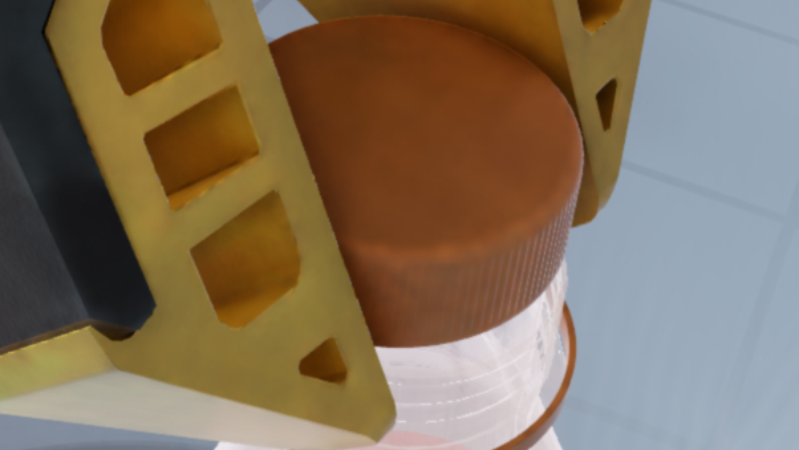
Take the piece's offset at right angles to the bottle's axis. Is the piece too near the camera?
No
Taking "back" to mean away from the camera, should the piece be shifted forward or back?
forward
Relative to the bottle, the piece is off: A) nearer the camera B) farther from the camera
B
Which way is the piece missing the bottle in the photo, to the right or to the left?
It's missing it to the left.
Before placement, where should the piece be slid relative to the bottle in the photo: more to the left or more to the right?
It should be slid more to the right.
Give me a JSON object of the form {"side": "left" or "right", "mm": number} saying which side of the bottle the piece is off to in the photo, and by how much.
{"side": "left", "mm": 3.2}
